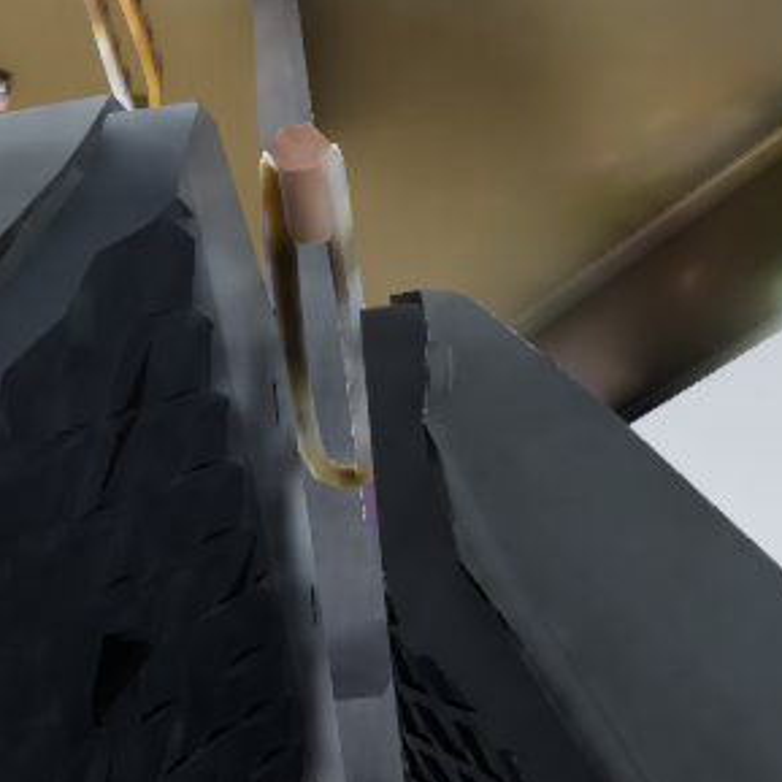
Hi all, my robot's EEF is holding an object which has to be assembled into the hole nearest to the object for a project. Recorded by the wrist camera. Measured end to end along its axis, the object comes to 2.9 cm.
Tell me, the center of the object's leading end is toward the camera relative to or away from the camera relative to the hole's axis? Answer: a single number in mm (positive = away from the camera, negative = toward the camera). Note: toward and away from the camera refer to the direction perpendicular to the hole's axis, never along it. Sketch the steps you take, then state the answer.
Leading end at [348, 483], hole at [332, 662]
Gap along the axis ≈ 13.1 mm
Pushed straight in, it lands at [360, 582]
Its miss has a component of 73.9 px away from the camera
Scale that way ≈ 18.21 px/mm
Offset = 73.9 / 18.21 = 4.1 mm
Answer: 4.1

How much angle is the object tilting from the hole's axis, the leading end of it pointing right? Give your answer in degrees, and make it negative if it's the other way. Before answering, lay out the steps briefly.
Leading end at [348, 483]
20 mm back along its center line: [319, 273]
If it were straight, that would be at [324, 275]
The difference has a component of 4.2 px left
At about 24.55 px/mm, that's 4.2 / 24.55 = 0.2 mm
Its rear end leans asin(0.2 / 20) = 1° that way, so its leading end points right
Answer: 1

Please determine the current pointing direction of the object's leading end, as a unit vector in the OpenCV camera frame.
[0.06, 0.65, 0.76]

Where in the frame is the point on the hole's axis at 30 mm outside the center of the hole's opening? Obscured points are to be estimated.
[290, 408]
